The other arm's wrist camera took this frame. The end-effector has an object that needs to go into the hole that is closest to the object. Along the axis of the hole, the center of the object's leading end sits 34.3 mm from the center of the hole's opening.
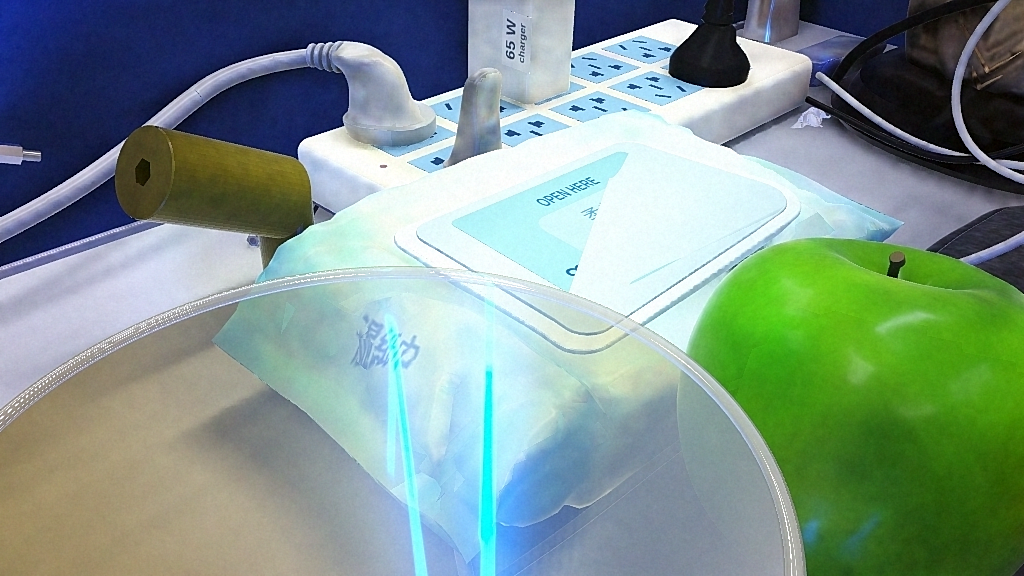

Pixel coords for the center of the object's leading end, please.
(40, 156)
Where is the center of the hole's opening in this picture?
(142, 172)
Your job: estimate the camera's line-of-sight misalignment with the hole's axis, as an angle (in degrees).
56 degrees
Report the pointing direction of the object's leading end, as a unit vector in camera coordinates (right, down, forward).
[0.70, 0.00, 0.72]
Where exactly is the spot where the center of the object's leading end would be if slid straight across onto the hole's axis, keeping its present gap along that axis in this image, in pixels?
(31, 152)
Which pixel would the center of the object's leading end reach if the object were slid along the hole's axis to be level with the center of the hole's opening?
(151, 175)
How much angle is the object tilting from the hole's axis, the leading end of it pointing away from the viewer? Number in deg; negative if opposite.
-10
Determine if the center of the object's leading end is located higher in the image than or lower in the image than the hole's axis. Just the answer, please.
Lower
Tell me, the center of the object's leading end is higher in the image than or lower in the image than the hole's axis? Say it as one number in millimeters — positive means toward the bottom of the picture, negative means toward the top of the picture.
+0.6
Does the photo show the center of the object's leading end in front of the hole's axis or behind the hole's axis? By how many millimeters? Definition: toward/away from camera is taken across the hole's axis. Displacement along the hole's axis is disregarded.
In front, 4.6 mm
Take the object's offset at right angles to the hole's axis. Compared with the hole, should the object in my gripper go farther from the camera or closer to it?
It should go farther from the camera.
